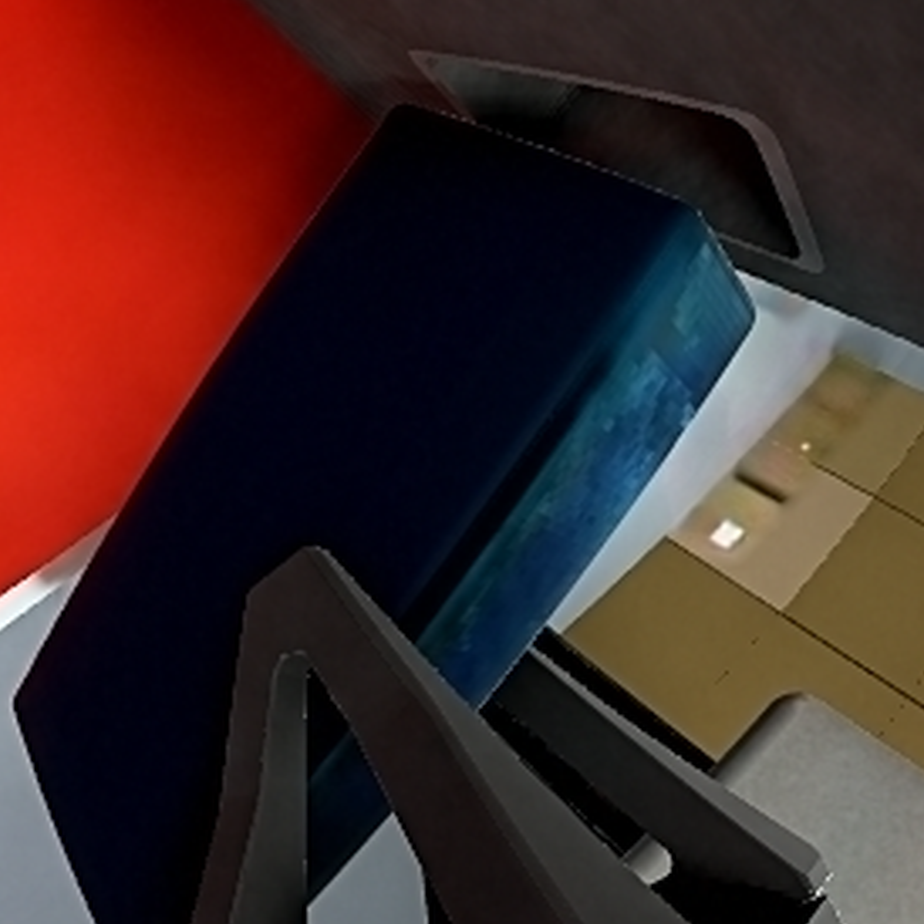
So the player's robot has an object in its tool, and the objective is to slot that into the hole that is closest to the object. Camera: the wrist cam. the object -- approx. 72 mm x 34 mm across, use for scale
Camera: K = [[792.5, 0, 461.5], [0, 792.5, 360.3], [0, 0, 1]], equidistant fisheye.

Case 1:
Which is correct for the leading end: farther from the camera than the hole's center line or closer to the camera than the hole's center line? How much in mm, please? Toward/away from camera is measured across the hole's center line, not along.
farther, 0.2 mm

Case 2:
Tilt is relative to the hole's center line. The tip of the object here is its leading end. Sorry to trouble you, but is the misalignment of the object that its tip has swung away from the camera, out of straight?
No

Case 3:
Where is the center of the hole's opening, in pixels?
[598, 146]

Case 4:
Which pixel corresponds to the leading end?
[569, 188]

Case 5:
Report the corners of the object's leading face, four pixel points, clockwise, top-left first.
[400, 94], [701, 199], [765, 310], [491, 184]

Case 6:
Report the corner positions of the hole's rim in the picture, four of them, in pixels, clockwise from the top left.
[419, 56], [746, 120], [805, 264], [511, 163]

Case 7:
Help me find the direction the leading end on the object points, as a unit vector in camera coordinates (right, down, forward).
[0.57, -0.82, -0.01]

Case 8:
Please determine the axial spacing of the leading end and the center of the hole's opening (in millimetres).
9.5 mm

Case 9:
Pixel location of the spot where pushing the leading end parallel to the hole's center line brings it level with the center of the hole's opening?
[599, 146]

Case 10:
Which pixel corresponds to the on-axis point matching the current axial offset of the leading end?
[569, 188]

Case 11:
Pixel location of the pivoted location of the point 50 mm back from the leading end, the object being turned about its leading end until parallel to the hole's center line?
[397, 432]
